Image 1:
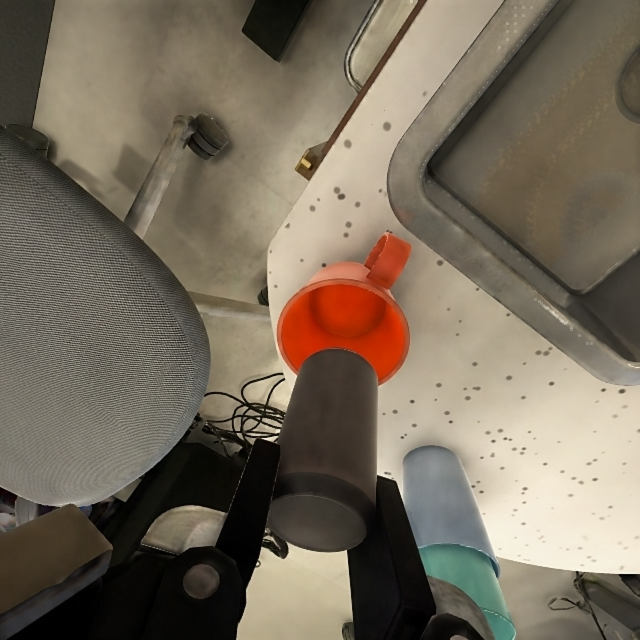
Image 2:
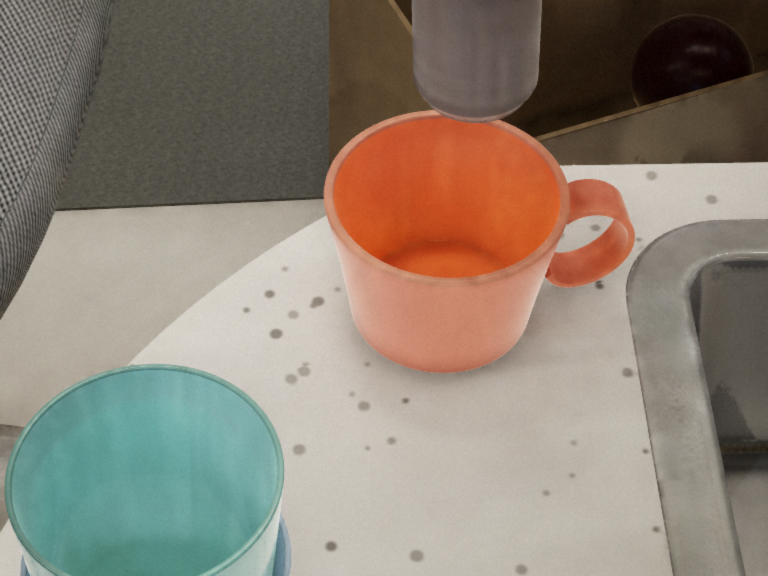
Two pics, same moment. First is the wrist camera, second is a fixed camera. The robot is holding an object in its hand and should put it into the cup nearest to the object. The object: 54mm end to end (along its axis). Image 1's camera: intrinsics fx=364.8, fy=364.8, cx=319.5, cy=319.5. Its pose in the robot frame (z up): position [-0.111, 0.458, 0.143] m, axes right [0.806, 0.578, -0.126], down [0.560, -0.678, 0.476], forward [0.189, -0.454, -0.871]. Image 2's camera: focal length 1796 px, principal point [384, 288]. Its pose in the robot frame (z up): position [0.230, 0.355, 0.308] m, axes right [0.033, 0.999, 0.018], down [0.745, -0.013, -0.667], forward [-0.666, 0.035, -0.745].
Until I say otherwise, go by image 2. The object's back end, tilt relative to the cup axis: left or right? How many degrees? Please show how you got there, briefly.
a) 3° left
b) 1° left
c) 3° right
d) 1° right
Leading end at [475, 86]
20 mm back along its center line: [476, 17]
If it were straight, that would be at [480, 17]
The difference has a component of 4.1 px left
At about 4.64 px/mm, that's 4.1 / 4.64 = 0.9 mm
Its back end leans asin(0.9 / 20) = 3° that way, so its leading end points right
Final answer: a
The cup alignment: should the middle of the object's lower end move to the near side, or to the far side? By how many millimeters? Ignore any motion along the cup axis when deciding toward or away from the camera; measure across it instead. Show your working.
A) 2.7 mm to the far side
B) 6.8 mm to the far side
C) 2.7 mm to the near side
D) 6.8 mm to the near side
Image 2: leading end at [475, 86], cup at [447, 192]
Image 1: leading end at [338, 374], cup at [341, 341]
Let g be the gap along the axis, d the offset away from image 2's camera, and s the offset to the right in image 2
s ≈ 4.9 mm
In image 2 it looks 23.9 mm out along the axis: 0.71 g + 0.71 d - 0.01 s = 23.9
In image 1 it looks 11.7 mm out along the axis: 0.53 g - 0.51 d - 0.68 s = 11.7
Solving: g = 31.0 mm, d = 2.7 mm
Final answer: C
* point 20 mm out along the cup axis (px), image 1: [337, 368]
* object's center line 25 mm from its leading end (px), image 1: [330, 428]
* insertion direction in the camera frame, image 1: [0.13, -0.48, 0.87]
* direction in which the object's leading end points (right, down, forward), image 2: [0.03, 0.66, 0.75]
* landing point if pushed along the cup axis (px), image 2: [468, 184]
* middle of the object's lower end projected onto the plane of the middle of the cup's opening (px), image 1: [344, 330]
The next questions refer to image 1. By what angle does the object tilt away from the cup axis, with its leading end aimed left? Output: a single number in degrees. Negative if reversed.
-1
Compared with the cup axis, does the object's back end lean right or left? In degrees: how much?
1° left
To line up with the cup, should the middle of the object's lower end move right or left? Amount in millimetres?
0.6 mm left
